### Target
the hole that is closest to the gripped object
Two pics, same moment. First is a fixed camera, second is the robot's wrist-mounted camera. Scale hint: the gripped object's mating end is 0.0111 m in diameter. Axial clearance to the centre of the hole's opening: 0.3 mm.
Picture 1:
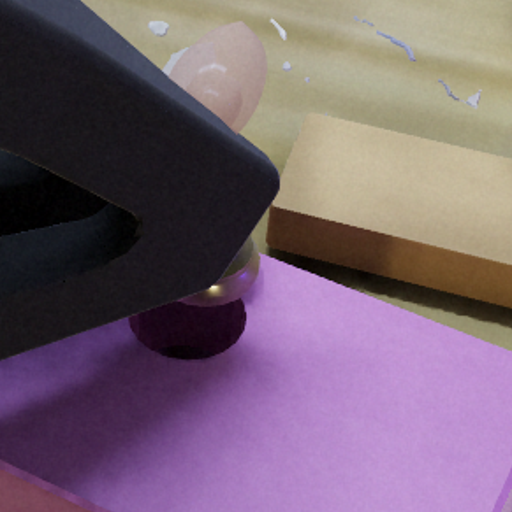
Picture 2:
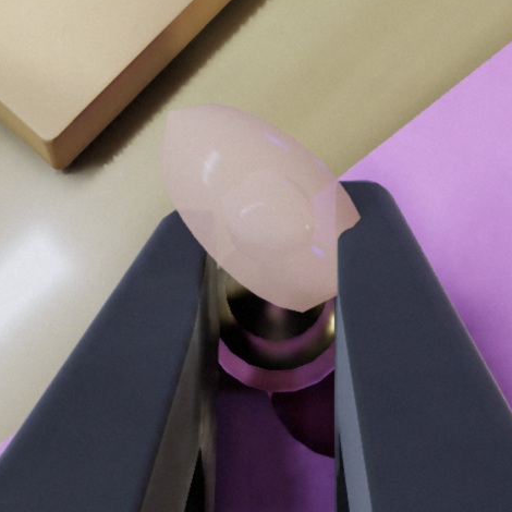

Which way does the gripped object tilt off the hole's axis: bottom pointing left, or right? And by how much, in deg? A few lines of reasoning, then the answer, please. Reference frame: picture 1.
Bottom at (204, 268)
20 mm back along its center line: (211, 120)
If it were straight, that would be at (215, 118)
The difference has a component of 3.6 px left
At about 10.85 px/mm, that's 3.6 / 10.85 = 0.3 mm
Its rear end leans asin(0.3 / 20) = 1° that way, so its bottom points right
Answer: Right, 1 deg
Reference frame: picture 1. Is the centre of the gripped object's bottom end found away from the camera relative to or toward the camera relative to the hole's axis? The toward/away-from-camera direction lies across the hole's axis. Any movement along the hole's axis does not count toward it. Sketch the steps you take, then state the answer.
Picture 1: bottom at (204, 268), hole at (187, 314)
Picture 2: bottom at (278, 313), hole at (348, 372)
Let g be the gap along the axis, d the offset away from picture 1's camera, and s the offset to the right in picture 1
s ≈ 1.4 mm
In picture 1 it looks 4.8 mm out along the axis: 0.67 g + 0.74 d - 0.01 s = 4.8
In picture 2 it looks -5.2 mm across the axis (right is positive): -0.92 d + 0.4 s = -5.2
Solving: g = 0.3 mm, d = 6.3 mm
Answer: Away
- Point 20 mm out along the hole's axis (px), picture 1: (196, 165)
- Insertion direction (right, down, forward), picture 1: [-0.03, 0.69, 0.73]
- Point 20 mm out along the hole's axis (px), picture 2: (351, 290)
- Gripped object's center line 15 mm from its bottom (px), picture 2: (272, 252)
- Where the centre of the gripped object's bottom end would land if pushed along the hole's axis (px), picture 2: (278, 314)
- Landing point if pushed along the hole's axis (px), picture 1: (204, 270)
